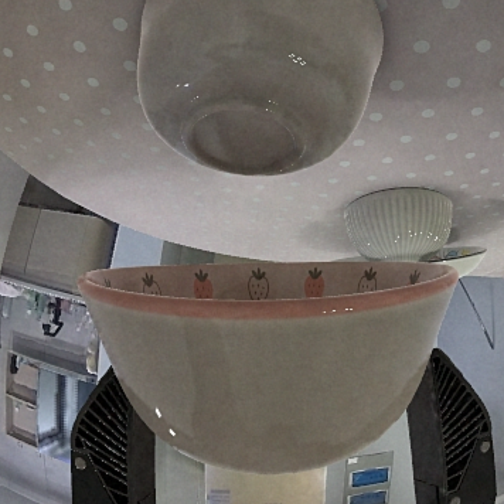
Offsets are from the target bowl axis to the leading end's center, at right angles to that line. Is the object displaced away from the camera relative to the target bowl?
Yes
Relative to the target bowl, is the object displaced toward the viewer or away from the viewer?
Away from the viewer
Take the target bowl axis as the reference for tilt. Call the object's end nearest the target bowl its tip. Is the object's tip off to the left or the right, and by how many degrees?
The left, 6°
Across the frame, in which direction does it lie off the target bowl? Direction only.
right
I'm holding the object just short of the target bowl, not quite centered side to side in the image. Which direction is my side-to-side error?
Rightward.
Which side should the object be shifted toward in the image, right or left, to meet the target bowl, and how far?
Left, 14.5 mm
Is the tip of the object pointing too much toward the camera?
Yes
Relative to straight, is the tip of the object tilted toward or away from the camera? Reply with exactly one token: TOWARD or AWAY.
TOWARD
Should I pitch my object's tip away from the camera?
Yes.
